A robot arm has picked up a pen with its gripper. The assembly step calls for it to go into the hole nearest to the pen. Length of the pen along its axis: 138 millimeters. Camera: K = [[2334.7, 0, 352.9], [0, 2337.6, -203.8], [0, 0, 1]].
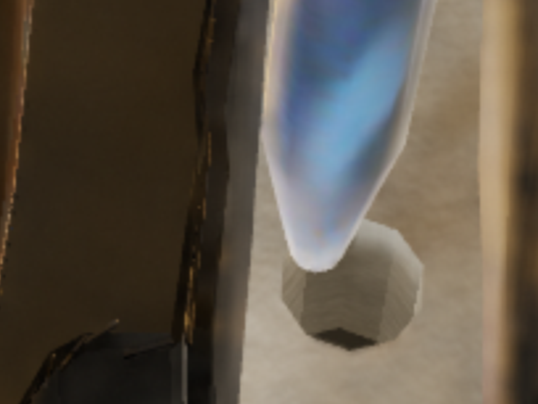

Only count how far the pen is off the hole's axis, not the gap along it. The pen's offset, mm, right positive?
-3 mm
